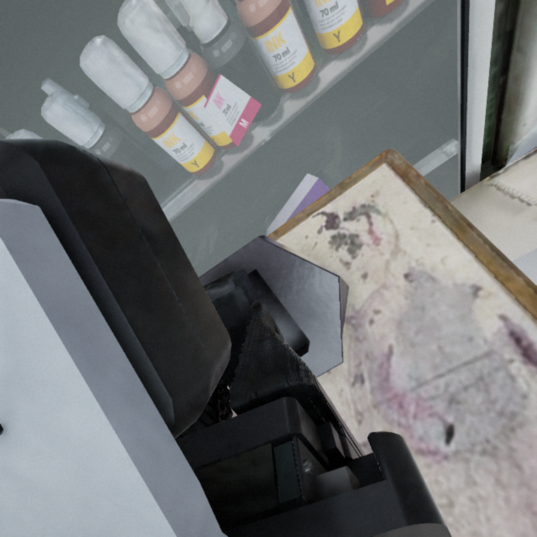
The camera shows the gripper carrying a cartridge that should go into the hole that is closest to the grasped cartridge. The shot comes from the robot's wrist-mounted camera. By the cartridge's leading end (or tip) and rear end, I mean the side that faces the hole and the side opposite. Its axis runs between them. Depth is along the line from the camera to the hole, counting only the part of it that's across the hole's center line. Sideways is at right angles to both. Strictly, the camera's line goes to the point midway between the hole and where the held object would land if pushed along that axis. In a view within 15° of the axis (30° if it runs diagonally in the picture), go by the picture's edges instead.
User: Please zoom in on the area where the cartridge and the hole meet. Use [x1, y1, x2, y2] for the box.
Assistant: [110, 230, 300, 420]
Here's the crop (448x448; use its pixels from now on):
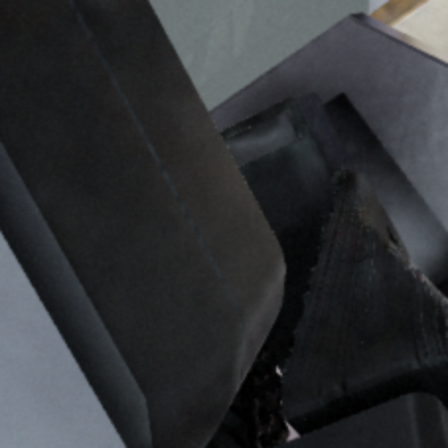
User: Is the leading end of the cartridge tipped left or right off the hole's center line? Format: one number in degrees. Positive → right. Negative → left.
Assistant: 5
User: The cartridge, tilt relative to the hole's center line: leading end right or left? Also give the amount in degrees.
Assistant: Right, 5°
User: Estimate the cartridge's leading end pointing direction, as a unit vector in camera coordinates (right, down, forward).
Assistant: [0.16, -0.06, 0.99]
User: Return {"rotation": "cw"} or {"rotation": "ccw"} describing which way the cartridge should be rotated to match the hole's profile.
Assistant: {"rotation": "ccw"}
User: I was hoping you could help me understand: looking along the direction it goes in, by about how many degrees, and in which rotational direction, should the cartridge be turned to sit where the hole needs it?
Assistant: 8° counterclockwise
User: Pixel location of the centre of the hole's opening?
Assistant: (364, 220)
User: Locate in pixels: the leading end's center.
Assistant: (319, 222)
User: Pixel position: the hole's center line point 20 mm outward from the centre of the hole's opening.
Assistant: (353, 249)
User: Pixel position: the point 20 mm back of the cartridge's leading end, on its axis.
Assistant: (296, 247)
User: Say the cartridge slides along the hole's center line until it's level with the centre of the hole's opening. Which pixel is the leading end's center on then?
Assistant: (325, 211)
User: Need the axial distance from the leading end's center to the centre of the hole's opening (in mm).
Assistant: 8 mm
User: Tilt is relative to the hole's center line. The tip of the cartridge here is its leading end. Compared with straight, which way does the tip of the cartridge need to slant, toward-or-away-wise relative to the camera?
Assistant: Toward the camera
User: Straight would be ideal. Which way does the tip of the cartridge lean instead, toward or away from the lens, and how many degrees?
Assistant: Away from the lens, 3°
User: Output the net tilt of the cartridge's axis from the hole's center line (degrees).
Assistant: 5°
